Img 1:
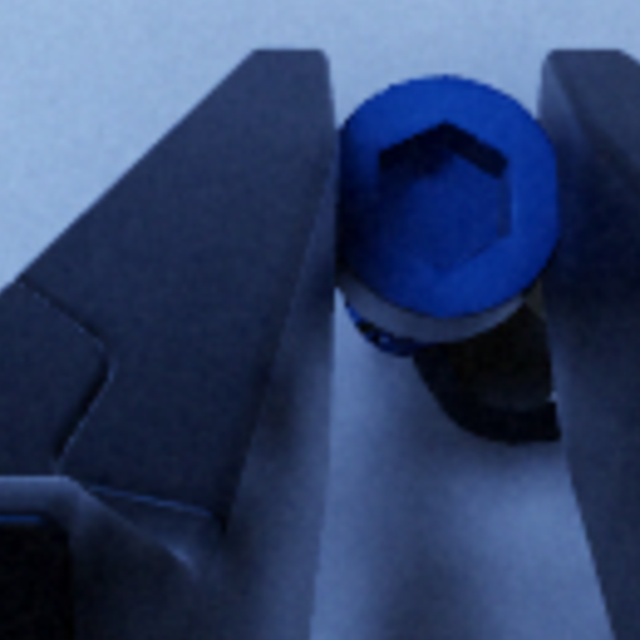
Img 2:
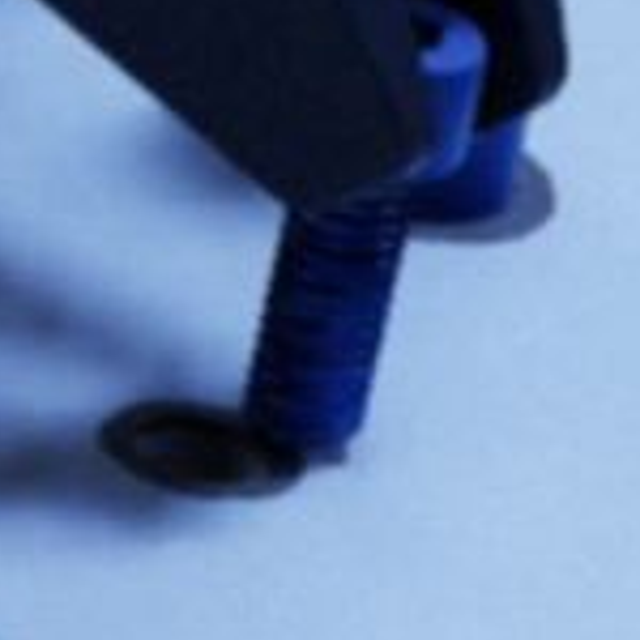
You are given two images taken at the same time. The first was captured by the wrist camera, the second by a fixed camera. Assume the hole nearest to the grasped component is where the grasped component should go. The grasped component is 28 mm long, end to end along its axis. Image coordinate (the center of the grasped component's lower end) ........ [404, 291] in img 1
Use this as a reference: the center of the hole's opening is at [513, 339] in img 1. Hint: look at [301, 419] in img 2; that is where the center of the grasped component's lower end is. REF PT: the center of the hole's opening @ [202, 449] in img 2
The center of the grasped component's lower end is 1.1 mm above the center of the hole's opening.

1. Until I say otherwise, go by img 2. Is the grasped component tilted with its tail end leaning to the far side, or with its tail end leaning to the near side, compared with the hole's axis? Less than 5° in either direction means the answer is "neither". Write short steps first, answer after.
Leading end at [301, 419]
10 mm back along its center line: [332, 282]
If it were straight, that would be at [330, 282]
The difference has a component of 0.4 px to the far side
At about 6.77 px/mm, that's 0.4 / 6.77 = 0.1 mm
Its tail end leans asin(0.1 / 10) = 1° that way, so its leading end points to the near side
So: neither
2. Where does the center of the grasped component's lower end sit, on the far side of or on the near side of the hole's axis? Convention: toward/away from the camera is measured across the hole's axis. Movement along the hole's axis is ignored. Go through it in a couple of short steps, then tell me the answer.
Leading end at [301, 419], hole at [202, 449]
Gap along the axis ≈ 1.1 mm
Pushed straight in, it lands at [297, 434]
Its miss has a component of 34.1 px to the far side
Scale that way ≈ 7.06 px/mm
Offset = 34.1 / 7.06 = 4.8 mm
So: far side
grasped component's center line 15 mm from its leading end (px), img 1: [423, 244]
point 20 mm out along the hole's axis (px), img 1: [561, 284]
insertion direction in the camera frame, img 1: [-0.01, 0.34, 0.94]
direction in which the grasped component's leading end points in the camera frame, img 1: [-0.01, 0.34, 0.94]
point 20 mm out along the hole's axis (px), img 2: [261, 171]
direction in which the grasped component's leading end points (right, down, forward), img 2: [-0.23, 0.89, 0.39]
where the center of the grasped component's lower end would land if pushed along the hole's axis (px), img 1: [403, 294]
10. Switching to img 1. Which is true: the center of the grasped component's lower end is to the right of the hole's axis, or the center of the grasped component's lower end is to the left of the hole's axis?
left
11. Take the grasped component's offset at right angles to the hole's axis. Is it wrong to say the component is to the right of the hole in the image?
Yes
